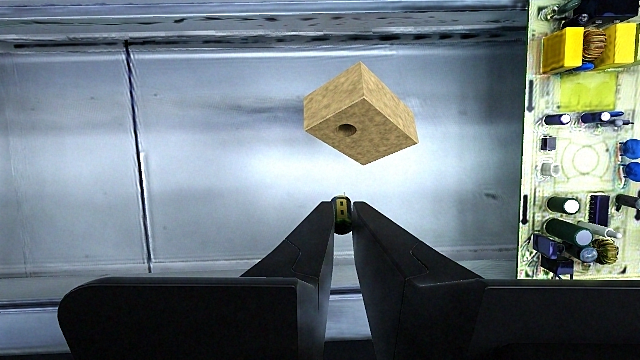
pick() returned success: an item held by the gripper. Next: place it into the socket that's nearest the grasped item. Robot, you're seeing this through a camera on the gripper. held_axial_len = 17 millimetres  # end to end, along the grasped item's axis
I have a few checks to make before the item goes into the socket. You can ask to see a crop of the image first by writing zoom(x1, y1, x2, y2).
zoom(240, 90, 440, 290)
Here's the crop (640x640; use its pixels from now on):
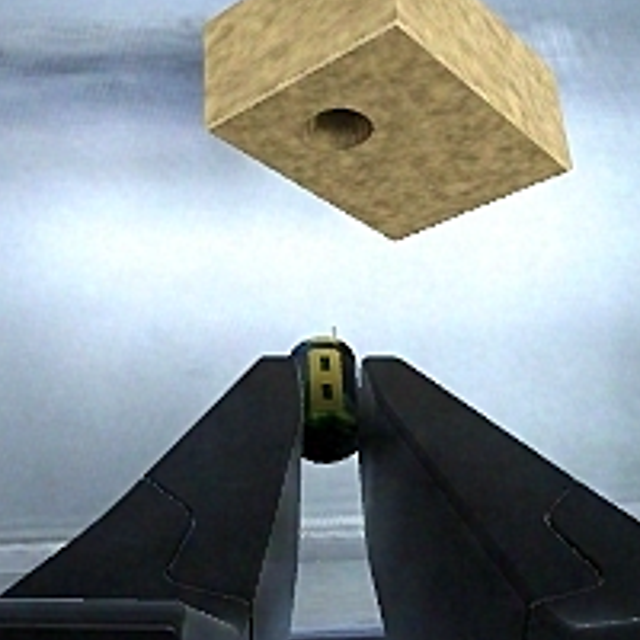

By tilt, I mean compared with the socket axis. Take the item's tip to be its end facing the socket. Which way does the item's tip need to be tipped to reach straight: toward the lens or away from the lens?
Toward the lens, by 26.3°.
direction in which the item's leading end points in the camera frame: [0.01, -0.61, 0.79]

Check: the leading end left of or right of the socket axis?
left

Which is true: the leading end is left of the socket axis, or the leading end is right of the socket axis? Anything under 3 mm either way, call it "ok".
left
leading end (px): (320, 338)
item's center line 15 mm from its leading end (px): (325, 425)
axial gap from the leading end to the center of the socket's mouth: 31 mm
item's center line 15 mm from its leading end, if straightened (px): (327, 455)
